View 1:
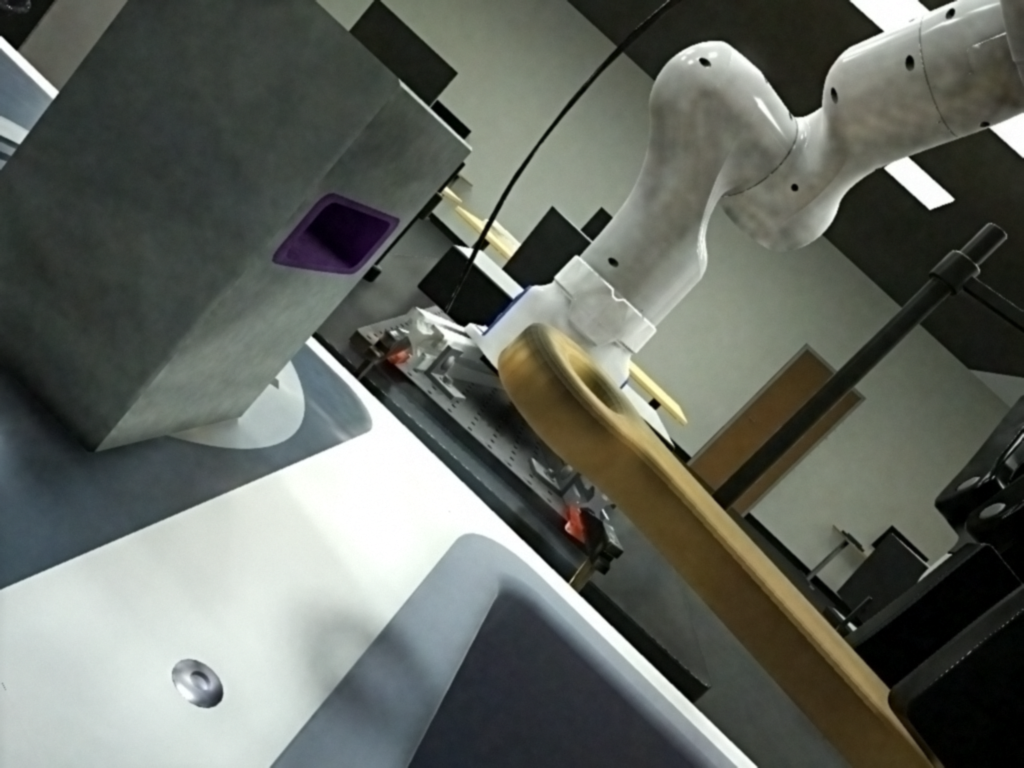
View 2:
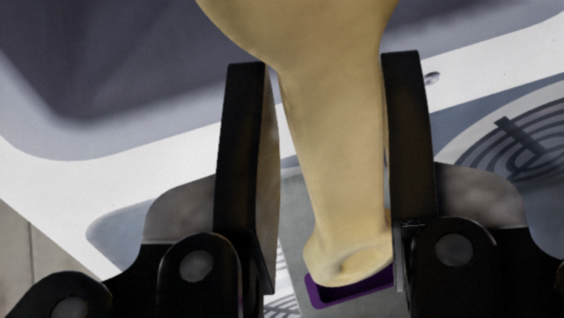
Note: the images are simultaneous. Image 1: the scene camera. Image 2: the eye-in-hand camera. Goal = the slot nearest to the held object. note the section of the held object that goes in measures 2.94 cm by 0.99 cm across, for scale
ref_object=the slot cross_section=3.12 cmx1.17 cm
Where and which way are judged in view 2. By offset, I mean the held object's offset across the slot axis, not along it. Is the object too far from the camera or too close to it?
Too close to the camera, by 8.4 mm.
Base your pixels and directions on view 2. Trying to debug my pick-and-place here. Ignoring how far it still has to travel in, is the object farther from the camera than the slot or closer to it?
Closer
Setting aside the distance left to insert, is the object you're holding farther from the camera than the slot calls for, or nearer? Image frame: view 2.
Nearer
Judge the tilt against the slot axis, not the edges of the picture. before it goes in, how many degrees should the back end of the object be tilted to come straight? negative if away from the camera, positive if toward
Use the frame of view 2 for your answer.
+5.1°
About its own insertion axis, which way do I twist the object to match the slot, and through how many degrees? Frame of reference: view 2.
Clockwise, through 5.8 degrees.
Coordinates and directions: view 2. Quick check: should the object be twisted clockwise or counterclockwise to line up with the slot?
clockwise
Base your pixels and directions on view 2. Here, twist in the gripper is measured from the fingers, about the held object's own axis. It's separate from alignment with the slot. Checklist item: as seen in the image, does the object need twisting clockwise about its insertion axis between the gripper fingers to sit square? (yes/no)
Yes
